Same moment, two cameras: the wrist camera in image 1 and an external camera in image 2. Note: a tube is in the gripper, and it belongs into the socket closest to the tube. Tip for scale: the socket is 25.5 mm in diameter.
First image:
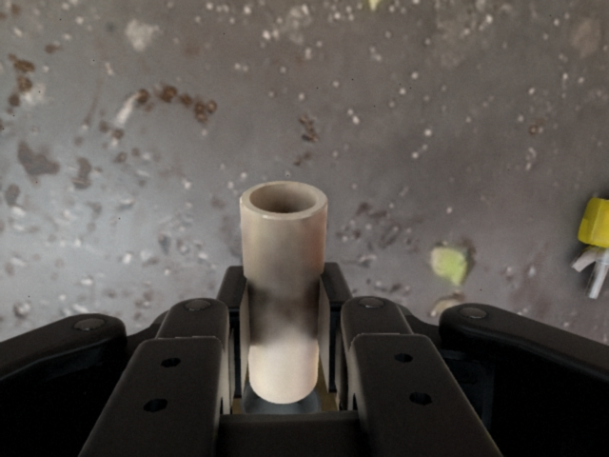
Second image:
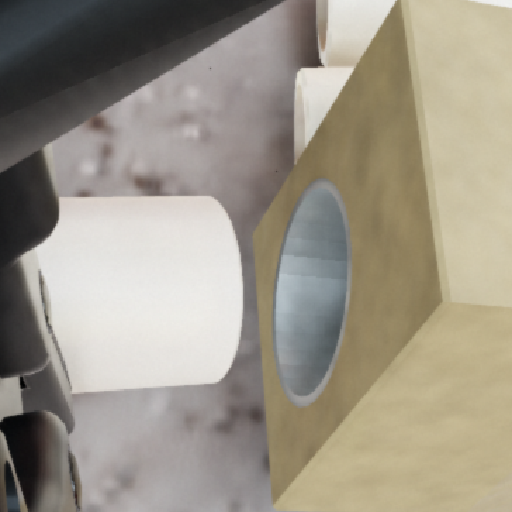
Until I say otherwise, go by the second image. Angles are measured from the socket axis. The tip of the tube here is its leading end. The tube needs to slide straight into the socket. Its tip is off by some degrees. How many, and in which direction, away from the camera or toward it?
3 degrees, away from the camera.
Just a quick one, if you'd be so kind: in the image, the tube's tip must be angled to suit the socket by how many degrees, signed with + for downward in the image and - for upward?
+7°
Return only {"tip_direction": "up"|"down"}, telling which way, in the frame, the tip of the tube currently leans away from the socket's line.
{"tip_direction": "up"}
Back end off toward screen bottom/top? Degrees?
Toward screen bottom, 7°
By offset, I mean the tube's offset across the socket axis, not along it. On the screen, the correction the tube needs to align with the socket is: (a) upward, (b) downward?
(a) upward
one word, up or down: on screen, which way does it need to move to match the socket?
up
